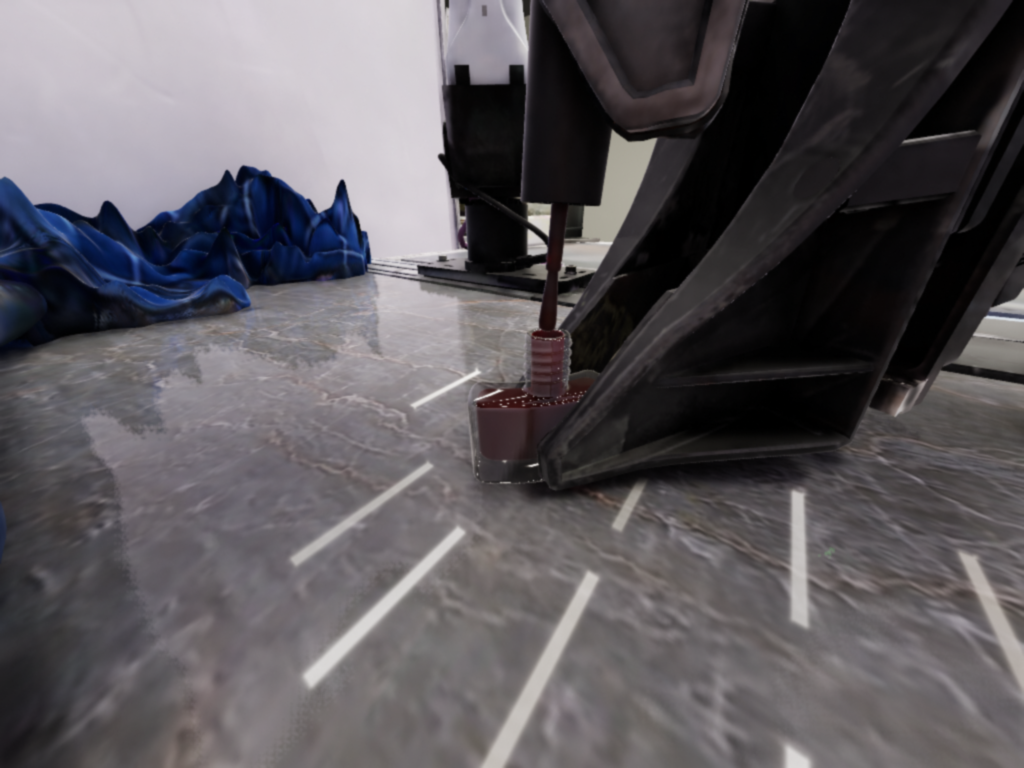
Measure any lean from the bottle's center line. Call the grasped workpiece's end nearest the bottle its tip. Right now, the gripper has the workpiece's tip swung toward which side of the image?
Left

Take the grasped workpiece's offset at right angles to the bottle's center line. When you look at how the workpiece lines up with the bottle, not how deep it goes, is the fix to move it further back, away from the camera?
Yes

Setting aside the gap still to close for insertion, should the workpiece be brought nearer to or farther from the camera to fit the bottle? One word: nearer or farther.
farther
